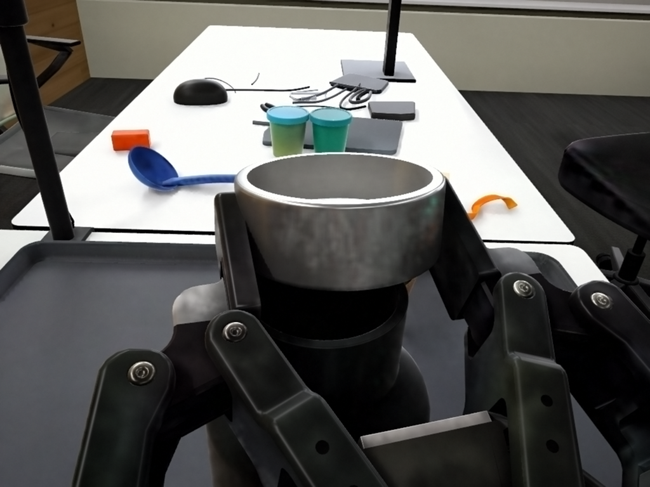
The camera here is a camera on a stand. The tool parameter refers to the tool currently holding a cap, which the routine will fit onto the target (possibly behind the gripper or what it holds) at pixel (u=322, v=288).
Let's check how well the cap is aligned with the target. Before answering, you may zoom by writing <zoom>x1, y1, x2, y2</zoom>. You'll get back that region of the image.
<zoom>150, 90, 520, 460</zoom>
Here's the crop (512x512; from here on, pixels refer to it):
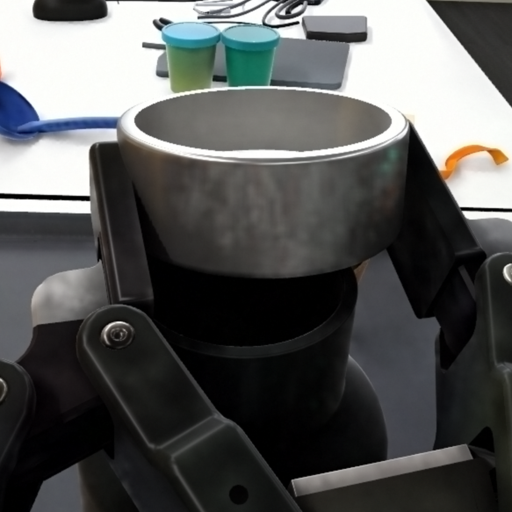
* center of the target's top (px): (238, 274)
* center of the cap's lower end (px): (261, 219)
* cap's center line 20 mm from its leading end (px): (262, 125)
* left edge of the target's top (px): (119, 268)
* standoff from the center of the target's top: 8.7 mm
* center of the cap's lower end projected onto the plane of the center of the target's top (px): (259, 254)
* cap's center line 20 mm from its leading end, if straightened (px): (267, 131)
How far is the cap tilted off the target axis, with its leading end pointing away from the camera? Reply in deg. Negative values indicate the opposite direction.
-9.7
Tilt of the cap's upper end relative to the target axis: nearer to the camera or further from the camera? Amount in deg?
further, 9.7°
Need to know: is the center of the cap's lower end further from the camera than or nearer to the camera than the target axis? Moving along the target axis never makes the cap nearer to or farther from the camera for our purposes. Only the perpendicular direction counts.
further
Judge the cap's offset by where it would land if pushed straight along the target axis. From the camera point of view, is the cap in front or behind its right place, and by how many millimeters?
Behind, 7.6 mm
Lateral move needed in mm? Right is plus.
-4.1 mm
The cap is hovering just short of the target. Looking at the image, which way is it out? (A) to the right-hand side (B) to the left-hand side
A
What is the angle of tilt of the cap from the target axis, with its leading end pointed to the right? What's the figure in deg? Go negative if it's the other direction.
2.7
